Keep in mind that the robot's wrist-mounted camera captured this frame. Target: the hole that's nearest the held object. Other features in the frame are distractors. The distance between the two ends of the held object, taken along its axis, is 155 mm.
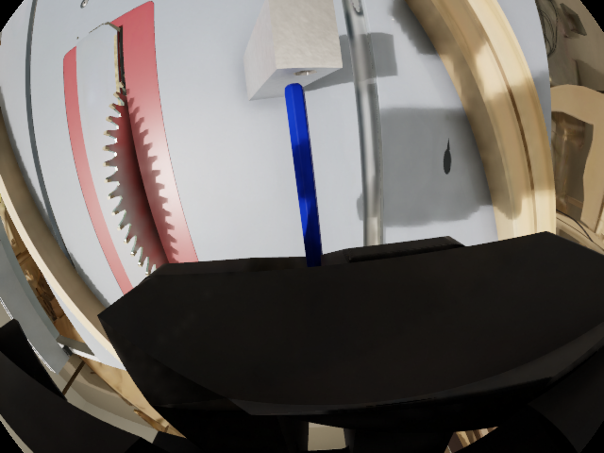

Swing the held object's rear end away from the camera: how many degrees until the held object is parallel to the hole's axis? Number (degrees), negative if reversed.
2
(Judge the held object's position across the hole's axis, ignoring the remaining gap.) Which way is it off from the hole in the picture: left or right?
Left
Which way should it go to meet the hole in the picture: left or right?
Right
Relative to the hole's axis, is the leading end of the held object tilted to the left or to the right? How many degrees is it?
1° left
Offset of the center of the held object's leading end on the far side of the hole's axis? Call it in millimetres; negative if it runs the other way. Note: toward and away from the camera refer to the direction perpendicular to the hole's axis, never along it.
0
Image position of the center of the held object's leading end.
[293, 84]
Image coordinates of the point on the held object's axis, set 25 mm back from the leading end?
[302, 158]
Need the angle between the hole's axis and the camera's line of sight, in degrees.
78
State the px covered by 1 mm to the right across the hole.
3.1
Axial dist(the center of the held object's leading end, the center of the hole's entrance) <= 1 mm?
no
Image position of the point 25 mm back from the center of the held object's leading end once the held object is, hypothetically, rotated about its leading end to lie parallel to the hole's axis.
[301, 157]
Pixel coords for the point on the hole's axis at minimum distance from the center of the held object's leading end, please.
[306, 82]
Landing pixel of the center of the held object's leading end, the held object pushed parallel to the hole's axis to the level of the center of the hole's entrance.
[292, 74]
